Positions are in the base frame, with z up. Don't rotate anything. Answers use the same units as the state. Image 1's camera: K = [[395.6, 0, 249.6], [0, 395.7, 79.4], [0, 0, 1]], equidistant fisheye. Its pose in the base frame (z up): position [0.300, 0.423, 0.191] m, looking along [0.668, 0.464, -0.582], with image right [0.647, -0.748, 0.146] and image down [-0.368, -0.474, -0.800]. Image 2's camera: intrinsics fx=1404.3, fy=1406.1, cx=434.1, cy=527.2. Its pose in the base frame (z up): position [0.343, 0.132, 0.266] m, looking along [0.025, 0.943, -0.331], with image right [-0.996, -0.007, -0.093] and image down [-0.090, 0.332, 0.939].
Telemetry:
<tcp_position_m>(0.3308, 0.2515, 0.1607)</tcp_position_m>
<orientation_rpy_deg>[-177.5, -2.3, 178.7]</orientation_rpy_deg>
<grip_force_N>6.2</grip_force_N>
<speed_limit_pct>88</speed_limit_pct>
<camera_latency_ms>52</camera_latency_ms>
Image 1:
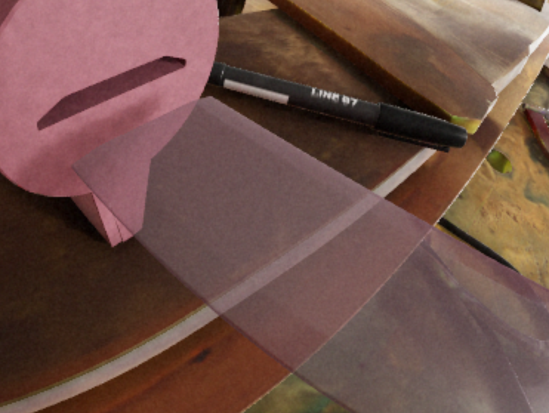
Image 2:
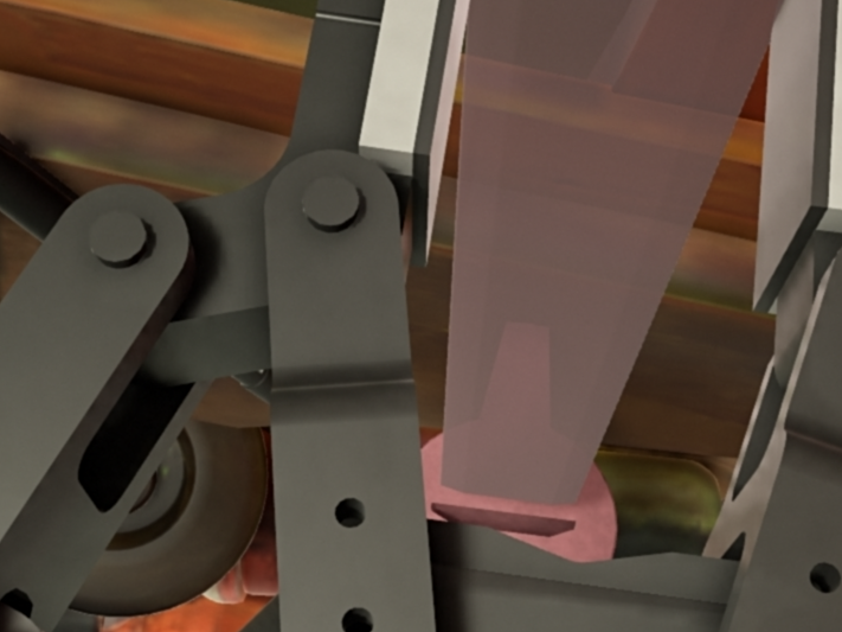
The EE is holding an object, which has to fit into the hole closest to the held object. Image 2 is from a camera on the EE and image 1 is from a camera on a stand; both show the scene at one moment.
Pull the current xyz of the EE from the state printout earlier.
(0.3308, 0.2515, 0.1607)
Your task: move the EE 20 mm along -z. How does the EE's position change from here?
(0.0000, 0.0000, -0.0200)
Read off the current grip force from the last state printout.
6.2 N
